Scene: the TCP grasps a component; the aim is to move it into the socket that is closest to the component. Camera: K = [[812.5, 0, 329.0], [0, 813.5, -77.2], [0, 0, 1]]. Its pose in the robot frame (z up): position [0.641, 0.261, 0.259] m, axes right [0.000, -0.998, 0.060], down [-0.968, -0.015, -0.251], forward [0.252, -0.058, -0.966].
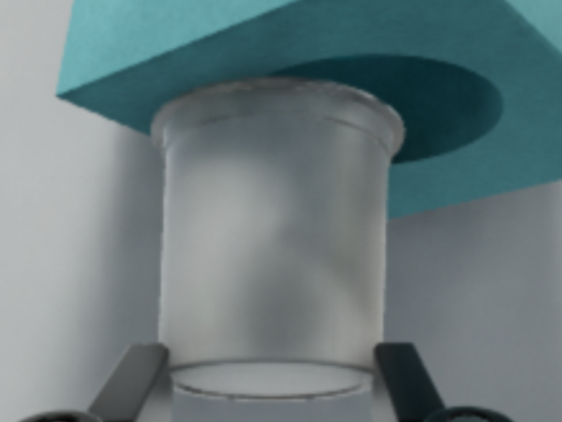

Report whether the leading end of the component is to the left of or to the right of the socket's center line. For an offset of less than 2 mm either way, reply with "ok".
left
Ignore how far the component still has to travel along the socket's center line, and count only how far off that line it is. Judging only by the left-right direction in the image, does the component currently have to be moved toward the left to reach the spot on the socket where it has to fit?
No
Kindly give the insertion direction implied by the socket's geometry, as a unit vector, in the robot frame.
[0.93, 0.00, -0.37]
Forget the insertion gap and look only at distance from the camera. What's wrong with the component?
Too far from the camera.
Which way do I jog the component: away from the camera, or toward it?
toward
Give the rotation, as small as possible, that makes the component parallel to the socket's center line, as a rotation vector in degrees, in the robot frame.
[0, -2, 1]
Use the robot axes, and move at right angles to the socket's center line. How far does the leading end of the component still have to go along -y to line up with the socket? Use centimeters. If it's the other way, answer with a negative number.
1.71
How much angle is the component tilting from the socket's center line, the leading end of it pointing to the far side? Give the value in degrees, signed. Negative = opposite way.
2
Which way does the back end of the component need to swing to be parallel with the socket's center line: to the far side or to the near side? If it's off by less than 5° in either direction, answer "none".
none
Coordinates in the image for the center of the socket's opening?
x=365, y=118
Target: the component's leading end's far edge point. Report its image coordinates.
x=284, y=181
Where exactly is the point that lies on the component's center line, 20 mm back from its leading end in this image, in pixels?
x=275, y=236
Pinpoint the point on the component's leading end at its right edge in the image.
x=404, y=134
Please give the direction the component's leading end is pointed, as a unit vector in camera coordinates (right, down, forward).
[-0.01, -0.78, 0.62]
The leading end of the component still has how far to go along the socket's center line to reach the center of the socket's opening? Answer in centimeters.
0.10 cm
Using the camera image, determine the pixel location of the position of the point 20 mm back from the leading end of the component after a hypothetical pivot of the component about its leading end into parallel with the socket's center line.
x=277, y=238
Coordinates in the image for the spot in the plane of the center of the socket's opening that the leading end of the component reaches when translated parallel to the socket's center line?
x=278, y=130
